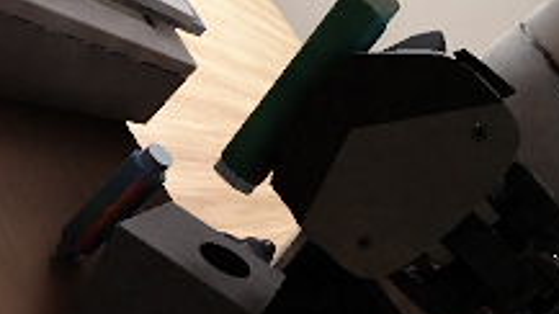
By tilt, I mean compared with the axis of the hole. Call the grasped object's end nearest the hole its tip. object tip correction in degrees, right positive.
8

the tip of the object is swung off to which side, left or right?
left

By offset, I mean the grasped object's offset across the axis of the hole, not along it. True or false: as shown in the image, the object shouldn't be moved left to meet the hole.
True

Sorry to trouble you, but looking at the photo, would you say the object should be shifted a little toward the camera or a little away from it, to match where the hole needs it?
away
